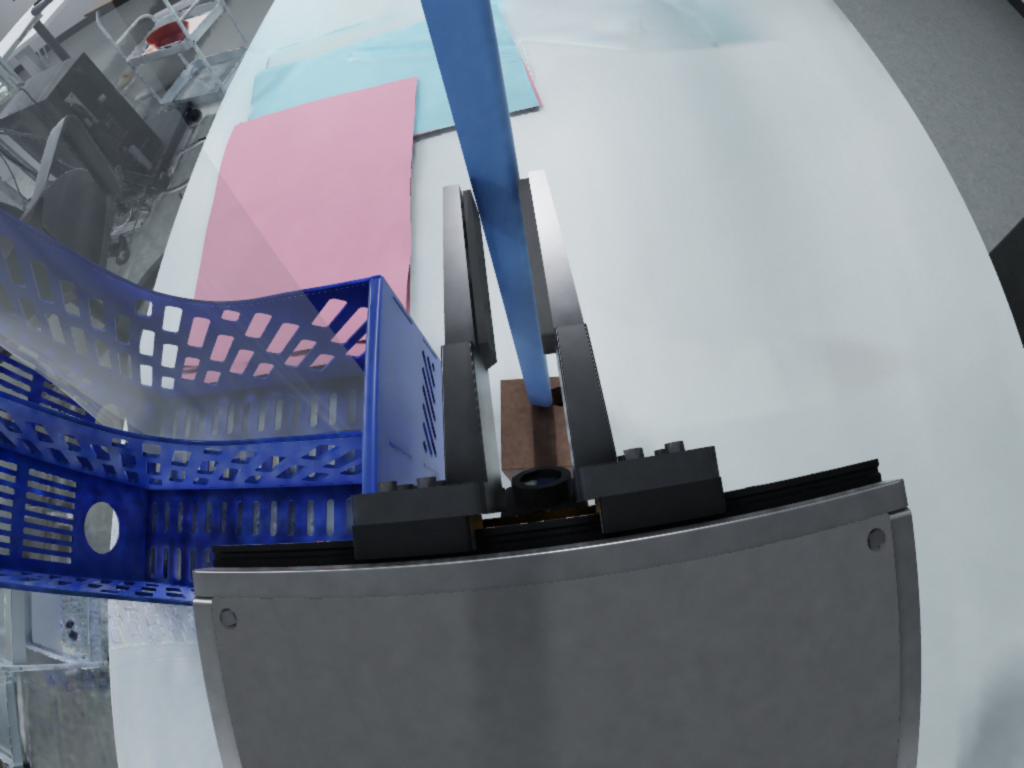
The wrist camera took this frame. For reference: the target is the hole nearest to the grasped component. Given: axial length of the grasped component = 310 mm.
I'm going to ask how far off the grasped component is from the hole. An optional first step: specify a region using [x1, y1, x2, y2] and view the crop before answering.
[470, 350, 590, 470]
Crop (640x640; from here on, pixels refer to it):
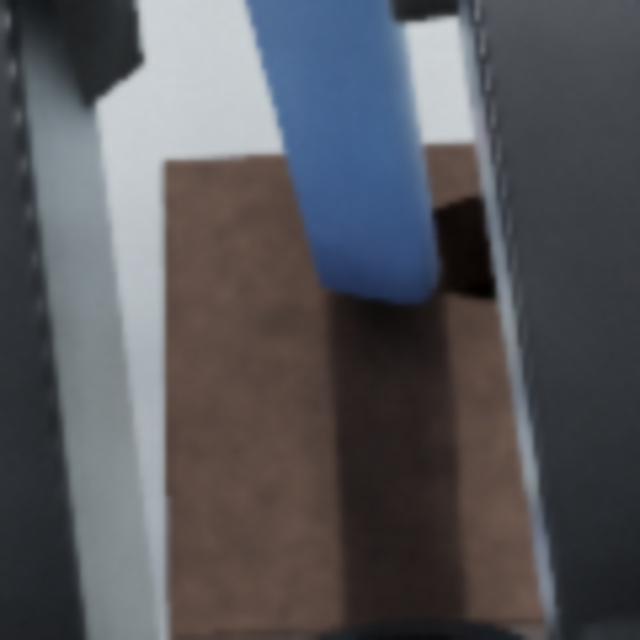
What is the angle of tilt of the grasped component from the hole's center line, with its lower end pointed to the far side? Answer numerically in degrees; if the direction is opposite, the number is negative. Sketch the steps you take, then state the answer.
Lower end at (379, 271)
50 mm back along its center line: (344, 93)
If it were straight, that would be at (334, 99)
The difference has a component of 3.6 px to the far side
At about 10.28 px/mm, that's 3.6 / 10.28 = 0.4 mm
Its upper end leans asin(0.4 / 50) = 0° that way
=> 0
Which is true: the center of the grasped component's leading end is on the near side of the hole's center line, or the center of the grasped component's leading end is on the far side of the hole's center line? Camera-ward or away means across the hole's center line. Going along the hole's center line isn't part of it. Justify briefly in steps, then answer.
Lower end at (379, 271), hole at (459, 248)
Gap along the axis ≈ 2.6 mm
Pushed straight in, it lands at (381, 278)
Its miss has a component of 12.8 px to the near side
Scale that way ≈ 8.82 px/mm
Offset = 12.8 / 8.82 = 1.5 mm
=> Near side
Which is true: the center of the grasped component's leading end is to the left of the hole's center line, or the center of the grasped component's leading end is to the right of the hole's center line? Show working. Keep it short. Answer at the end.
Lower end at (379, 271), hole at (459, 248)
Gap along the axis ≈ 2.6 mm
Pushed straight in, it lands at (381, 278)
Its miss has a component of 82.8 px left
Scale that way ≈ 9.3 px/mm
Offset = 82.8 / 9.3 = 8.9 mm
=> Left
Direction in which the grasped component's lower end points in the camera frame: [0.12, 0.35, 0.93]
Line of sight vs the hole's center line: 19 degrees
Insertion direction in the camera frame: [0.13, 0.34, 0.93]
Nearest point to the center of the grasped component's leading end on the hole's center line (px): (458, 240)
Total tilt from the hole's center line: 1 degree
